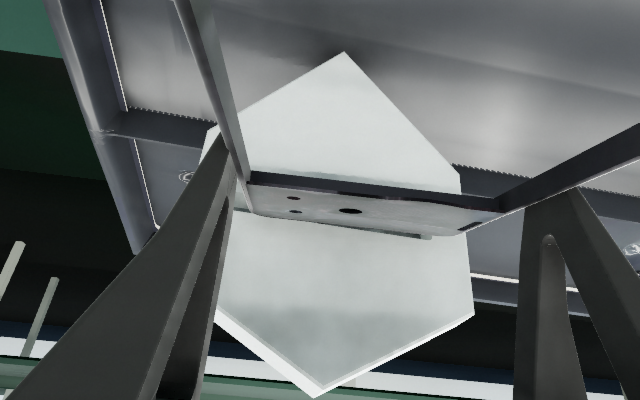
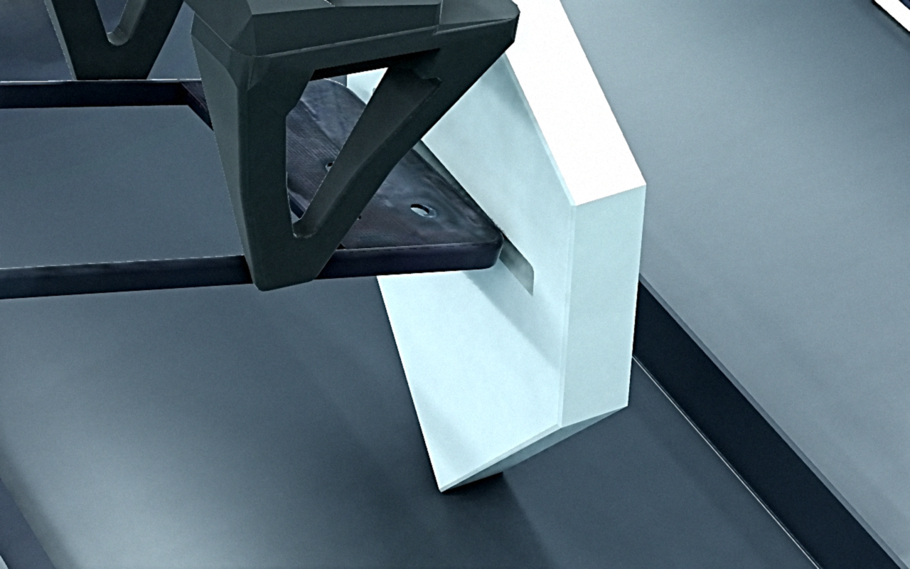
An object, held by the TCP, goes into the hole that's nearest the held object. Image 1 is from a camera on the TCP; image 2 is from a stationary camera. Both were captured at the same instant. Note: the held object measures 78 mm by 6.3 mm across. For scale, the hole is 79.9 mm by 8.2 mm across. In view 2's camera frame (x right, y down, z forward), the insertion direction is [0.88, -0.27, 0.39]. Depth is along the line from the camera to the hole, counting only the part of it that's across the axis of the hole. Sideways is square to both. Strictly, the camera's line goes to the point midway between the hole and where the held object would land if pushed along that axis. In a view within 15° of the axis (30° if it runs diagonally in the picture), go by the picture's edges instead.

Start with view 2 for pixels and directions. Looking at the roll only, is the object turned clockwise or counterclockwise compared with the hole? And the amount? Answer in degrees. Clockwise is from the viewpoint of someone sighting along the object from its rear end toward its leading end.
1 degree counterclockwise
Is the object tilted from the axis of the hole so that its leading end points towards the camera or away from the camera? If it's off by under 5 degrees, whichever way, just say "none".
away
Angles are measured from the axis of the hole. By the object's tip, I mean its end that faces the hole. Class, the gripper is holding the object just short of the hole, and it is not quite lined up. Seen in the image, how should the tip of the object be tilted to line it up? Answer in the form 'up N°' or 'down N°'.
up 11°
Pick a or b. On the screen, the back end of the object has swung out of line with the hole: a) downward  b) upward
b
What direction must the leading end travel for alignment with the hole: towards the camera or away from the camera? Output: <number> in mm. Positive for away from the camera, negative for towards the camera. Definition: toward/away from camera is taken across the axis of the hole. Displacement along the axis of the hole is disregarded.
-3.8
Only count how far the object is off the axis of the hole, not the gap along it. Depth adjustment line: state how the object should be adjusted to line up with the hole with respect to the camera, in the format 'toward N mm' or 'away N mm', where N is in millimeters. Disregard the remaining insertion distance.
toward 3.8 mm
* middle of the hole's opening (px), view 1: [334, 216]
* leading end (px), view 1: [353, 219]
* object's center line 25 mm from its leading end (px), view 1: [364, 205]
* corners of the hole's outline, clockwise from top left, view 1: [232, 191], [431, 222], [432, 241], [228, 209]
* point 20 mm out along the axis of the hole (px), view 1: [346, 189]
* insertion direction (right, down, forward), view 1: [-0.19, 0.51, 0.84]
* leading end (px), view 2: [421, 168]
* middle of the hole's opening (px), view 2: [450, 187]
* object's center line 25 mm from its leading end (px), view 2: [335, 171]
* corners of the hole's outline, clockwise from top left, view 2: [372, 84], [534, 268], [532, 297], [372, 112]
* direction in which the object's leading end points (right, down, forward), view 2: [0.79, -0.05, 0.62]
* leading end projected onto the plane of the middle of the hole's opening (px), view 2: [436, 163]
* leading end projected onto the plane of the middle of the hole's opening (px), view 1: [351, 224]
